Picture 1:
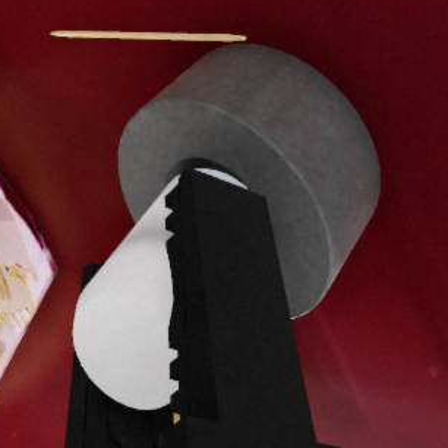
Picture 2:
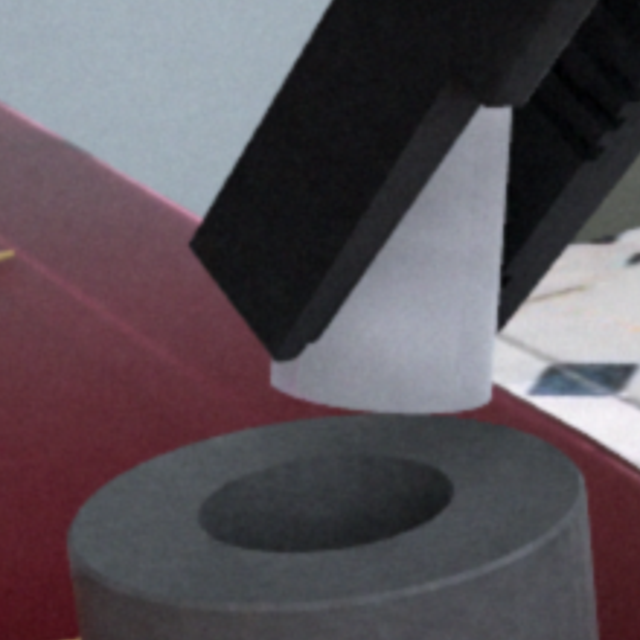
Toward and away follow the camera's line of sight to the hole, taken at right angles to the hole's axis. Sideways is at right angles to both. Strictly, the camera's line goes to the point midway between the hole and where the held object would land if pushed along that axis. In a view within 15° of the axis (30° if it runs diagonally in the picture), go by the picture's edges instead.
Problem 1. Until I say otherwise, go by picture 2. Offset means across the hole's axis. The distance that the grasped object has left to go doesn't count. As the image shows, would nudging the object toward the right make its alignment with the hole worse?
Yes
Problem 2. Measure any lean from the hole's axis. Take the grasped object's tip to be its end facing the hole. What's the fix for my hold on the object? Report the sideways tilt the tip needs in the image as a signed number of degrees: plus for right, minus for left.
10.5°
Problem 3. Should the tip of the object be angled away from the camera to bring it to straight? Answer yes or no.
yes
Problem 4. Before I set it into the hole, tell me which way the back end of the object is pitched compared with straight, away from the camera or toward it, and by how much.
Away from the camera by 7.0°
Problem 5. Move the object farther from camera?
No
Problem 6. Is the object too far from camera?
Yes
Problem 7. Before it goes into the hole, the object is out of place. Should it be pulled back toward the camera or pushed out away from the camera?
Pulled back
